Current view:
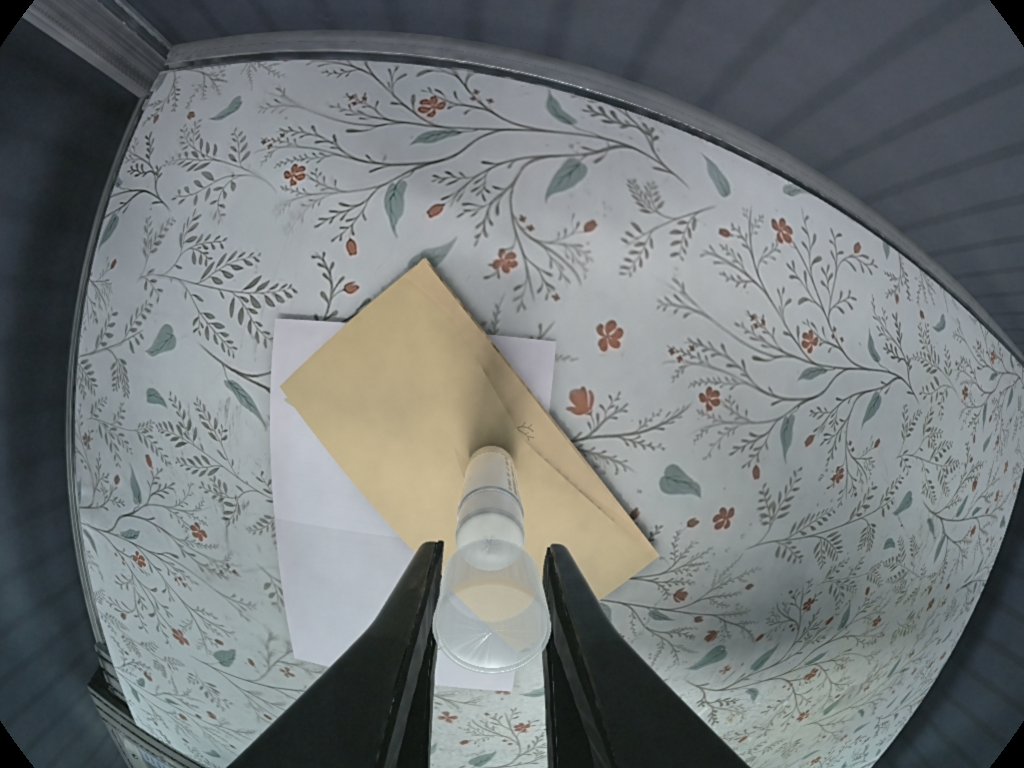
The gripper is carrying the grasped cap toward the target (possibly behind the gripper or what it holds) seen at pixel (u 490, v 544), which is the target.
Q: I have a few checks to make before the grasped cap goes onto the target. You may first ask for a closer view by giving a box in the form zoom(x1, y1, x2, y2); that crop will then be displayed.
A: zoom(380, 470, 590, 680)
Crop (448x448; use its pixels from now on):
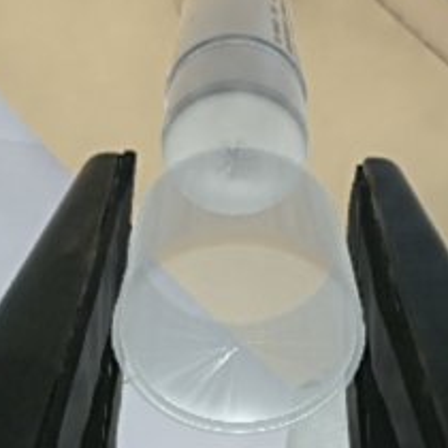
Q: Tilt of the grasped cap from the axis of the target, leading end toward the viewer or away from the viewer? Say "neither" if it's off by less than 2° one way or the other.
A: Away
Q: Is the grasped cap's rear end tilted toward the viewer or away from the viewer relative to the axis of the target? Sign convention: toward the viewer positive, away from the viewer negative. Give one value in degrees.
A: 6
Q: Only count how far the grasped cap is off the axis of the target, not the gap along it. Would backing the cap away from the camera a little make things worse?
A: No
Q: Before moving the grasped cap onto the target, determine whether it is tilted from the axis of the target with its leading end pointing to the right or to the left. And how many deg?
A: 0°
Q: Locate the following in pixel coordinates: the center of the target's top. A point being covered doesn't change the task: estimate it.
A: (235, 159)
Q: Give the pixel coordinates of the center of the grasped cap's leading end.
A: (237, 239)
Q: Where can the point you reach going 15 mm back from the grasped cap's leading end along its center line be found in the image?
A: (238, 297)
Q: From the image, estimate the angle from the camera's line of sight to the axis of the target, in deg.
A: 26
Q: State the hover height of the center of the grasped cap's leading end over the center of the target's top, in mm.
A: 27
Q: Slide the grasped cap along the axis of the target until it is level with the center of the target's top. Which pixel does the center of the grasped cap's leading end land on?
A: (237, 147)
